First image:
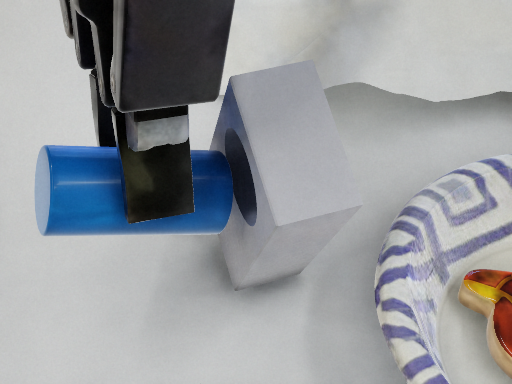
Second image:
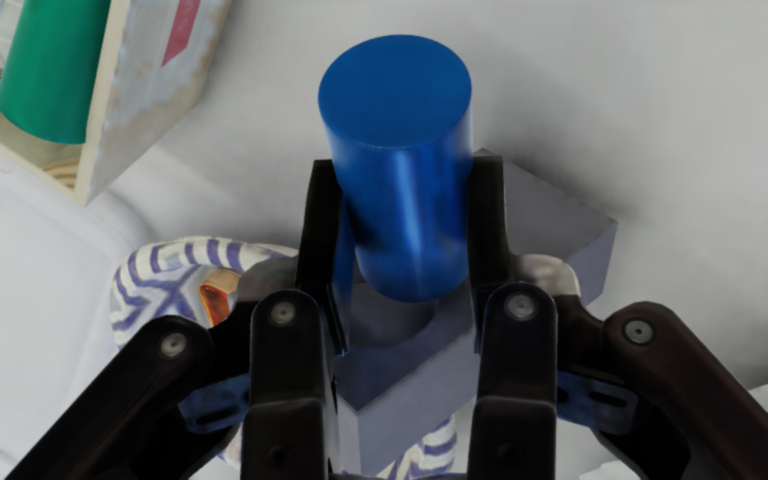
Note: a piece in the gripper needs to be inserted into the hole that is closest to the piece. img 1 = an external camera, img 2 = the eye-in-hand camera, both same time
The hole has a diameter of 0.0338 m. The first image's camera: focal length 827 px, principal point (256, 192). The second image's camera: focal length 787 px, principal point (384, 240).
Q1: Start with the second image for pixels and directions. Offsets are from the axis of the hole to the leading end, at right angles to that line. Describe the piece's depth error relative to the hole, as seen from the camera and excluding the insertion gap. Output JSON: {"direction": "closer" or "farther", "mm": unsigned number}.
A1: {"direction": "farther", "mm": 9.0}

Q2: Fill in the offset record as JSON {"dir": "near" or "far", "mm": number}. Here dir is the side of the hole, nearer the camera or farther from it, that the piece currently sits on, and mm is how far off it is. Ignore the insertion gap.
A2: {"dir": "far", "mm": 9.0}

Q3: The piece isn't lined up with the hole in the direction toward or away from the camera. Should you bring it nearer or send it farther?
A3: Nearer

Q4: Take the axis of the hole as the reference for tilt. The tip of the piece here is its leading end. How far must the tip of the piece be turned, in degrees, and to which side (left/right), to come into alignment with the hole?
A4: 5 degrees, left

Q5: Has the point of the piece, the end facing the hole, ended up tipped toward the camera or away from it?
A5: Away from it

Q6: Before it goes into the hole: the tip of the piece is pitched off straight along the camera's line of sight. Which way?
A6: Away from the lens

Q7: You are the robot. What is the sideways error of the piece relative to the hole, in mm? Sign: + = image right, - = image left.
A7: +11.4 mm

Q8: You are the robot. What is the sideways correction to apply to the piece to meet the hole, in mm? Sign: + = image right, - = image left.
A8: -11.4 mm
